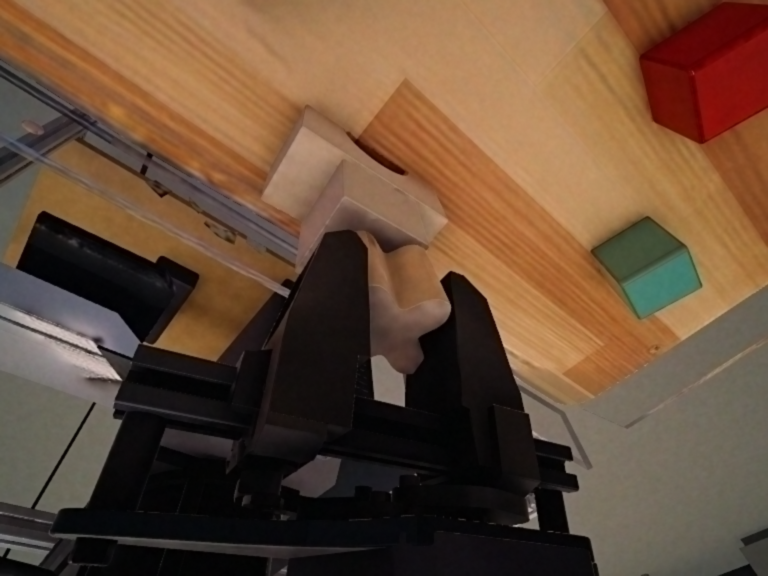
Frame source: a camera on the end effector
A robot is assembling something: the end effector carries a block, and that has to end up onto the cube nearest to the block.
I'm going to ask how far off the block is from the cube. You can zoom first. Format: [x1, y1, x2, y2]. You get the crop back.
[260, 110, 560, 410]
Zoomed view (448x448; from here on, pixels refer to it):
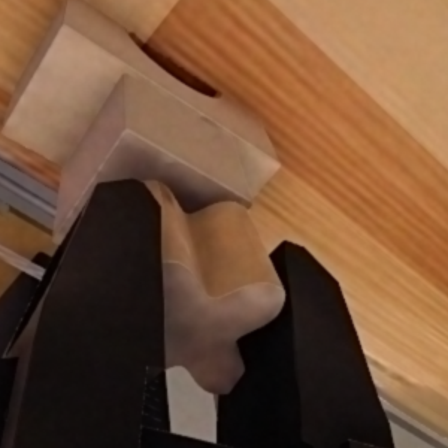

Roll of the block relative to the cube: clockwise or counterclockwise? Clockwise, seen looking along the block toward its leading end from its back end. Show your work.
Across its leading end, its midline runs from (116, 229) to (229, 257)
Matched to the cube, that would run from (122, 217) to (222, 268)
So it's rolled about 14° counterclockwise
Final answer: counterclockwise

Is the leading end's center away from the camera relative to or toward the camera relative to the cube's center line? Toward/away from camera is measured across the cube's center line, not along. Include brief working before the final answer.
Leading end at (174, 244), cube at (152, 223)
Gap along the axis ≈ 3.8 mm
Pushed straight on, it lands at (172, 233)
Its miss has a component of 12.2 px away from the camera
Scale that way ≈ 4.13 px/mm
Offset = 12.2 / 4.13 = 3.0 mm
Final answer: away

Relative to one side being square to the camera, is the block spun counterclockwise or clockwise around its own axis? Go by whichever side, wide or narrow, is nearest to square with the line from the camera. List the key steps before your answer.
Across its leading end, its midline runs from (116, 229) to (229, 257)
Square to the camera, that would run from (115, 258) to (233, 229)
So it's rolled about 31° clockwise
Final answer: clockwise

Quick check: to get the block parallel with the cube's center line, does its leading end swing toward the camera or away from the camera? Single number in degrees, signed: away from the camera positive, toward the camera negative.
-3

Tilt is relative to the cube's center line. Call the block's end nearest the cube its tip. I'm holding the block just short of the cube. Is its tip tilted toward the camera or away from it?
Away from the camera.

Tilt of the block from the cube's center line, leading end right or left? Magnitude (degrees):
left, 3°

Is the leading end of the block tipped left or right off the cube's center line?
left

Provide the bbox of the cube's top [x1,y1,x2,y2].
[48, 127, 256, 301]

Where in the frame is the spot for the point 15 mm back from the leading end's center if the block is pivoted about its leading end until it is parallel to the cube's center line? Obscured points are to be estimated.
(180, 291)

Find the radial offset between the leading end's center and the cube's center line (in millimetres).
4.9 mm
